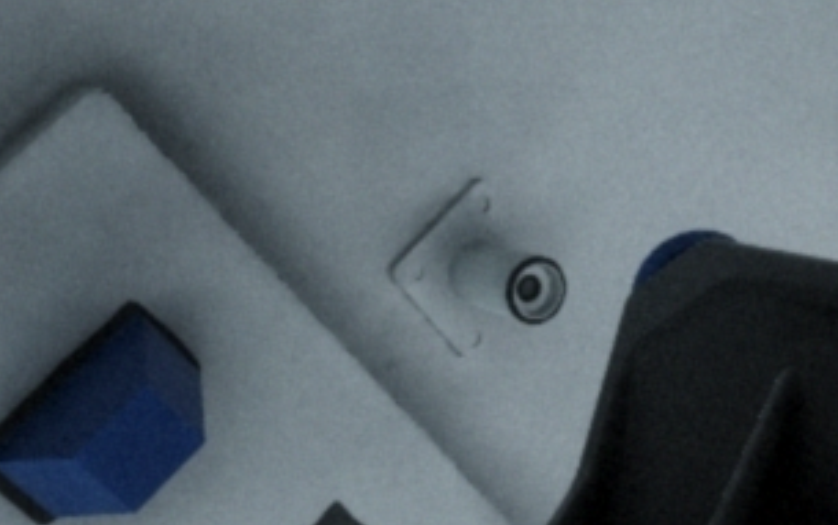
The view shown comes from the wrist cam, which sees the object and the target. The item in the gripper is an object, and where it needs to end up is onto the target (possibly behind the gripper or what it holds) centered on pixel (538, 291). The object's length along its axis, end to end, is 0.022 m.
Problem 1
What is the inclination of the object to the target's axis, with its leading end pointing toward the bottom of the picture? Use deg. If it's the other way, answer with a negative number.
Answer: -17
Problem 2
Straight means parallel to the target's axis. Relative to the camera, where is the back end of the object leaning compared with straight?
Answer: Toward the camera
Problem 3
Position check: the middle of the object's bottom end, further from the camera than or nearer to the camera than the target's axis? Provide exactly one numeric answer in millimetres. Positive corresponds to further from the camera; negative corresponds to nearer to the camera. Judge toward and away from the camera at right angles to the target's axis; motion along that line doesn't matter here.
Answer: 0.6
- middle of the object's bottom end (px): (693,290)
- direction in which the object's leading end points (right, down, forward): [-0.30, -0.38, 0.87]
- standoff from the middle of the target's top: 28.5 mm
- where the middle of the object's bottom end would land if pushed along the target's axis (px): (554,252)
